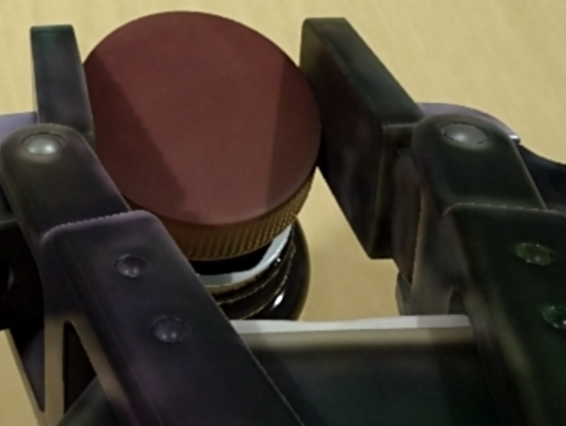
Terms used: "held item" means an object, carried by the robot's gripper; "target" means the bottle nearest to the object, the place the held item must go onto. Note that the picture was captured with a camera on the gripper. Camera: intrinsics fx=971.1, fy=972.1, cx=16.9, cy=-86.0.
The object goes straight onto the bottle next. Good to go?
Not yet. Swing the object's tail end 5° left, pivoting on its bottom. Move the object 2.9 mm right and 5.5 mm to the far side. Then push it straight on.
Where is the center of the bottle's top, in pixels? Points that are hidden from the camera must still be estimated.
[199, 196]
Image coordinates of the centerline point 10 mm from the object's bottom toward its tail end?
[195, 110]
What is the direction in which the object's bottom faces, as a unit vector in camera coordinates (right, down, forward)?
[0.01, 0.69, 0.73]
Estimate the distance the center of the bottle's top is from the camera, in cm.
19.8 cm
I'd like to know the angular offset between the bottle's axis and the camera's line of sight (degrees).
30°
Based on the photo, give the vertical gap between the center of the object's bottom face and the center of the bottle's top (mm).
27.1 mm
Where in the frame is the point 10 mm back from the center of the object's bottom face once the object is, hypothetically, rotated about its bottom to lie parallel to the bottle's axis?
[190, 108]
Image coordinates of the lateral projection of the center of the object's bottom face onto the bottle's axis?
[207, 116]
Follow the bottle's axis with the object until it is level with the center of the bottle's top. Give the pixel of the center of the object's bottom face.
[182, 220]
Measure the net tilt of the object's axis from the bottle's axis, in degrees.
5°
